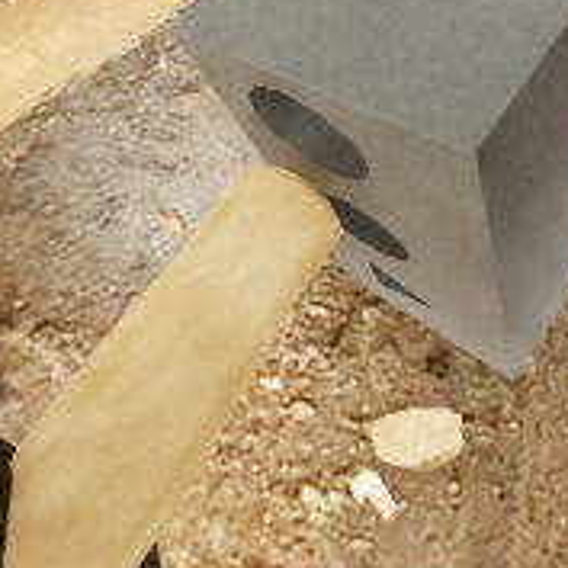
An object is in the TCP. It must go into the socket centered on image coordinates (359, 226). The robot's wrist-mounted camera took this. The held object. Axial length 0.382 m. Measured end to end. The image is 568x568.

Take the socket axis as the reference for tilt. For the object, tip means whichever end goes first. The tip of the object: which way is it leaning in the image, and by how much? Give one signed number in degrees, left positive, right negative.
3°

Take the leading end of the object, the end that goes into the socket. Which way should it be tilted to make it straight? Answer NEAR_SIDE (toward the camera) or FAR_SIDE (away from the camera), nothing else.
NEAR_SIDE

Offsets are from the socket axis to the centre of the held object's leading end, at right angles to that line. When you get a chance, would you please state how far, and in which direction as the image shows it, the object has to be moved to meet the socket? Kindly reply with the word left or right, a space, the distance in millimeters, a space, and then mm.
right 20 mm

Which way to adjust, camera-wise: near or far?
Far.

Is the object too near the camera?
Yes

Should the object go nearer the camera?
No
